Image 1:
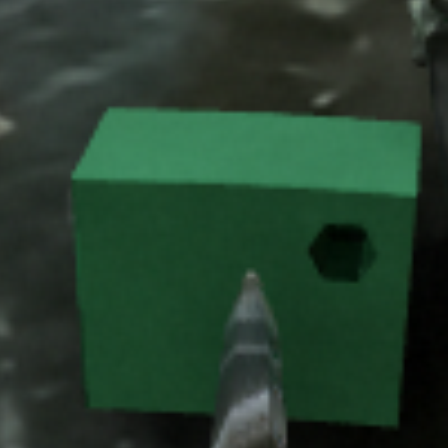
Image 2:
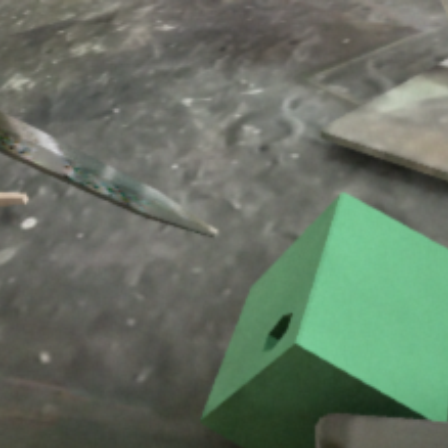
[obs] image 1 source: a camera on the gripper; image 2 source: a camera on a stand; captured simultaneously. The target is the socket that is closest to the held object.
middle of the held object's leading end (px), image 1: x=251, y=276
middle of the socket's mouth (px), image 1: x=342, y=253
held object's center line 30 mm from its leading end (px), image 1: x=252, y=422
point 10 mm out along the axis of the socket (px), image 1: x=337, y=290
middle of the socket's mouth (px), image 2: x=277, y=332
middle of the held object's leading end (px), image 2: x=216, y=234
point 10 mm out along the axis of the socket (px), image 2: x=222, y=301
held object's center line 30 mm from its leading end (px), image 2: x=51, y=157
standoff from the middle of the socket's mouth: 16.2 mm
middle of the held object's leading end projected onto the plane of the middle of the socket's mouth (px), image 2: x=303, y=283
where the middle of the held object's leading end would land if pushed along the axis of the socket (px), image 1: x=265, y=216

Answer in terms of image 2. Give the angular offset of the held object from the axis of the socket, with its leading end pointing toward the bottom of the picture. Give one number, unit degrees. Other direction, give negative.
-4

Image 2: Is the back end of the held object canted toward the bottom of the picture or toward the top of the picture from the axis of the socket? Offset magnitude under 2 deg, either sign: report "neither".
down

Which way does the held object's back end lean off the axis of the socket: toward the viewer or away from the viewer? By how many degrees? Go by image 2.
toward, 4 deg

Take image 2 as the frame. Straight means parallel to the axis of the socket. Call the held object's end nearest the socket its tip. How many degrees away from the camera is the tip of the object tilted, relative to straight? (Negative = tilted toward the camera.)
4°

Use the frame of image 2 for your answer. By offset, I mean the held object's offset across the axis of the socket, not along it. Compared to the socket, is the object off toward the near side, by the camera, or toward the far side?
Toward the far side, 3.3 mm.

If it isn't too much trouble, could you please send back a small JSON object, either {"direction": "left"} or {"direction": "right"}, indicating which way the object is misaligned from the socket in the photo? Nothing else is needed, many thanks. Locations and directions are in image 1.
{"direction": "left"}

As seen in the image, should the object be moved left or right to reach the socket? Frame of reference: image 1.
Right
